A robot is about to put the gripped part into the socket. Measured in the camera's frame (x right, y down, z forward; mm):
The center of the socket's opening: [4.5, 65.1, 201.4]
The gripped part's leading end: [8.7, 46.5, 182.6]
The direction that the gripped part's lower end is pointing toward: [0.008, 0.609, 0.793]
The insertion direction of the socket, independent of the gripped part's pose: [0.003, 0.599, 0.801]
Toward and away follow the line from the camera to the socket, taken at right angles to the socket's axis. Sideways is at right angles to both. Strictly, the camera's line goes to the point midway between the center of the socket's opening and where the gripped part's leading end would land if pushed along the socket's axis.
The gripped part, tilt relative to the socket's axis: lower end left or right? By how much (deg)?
0°
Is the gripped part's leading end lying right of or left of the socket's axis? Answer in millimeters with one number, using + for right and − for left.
+4.0
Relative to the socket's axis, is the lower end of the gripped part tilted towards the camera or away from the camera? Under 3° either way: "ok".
ok
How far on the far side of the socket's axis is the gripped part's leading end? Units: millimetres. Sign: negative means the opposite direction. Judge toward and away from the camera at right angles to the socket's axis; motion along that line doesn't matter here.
+4.0
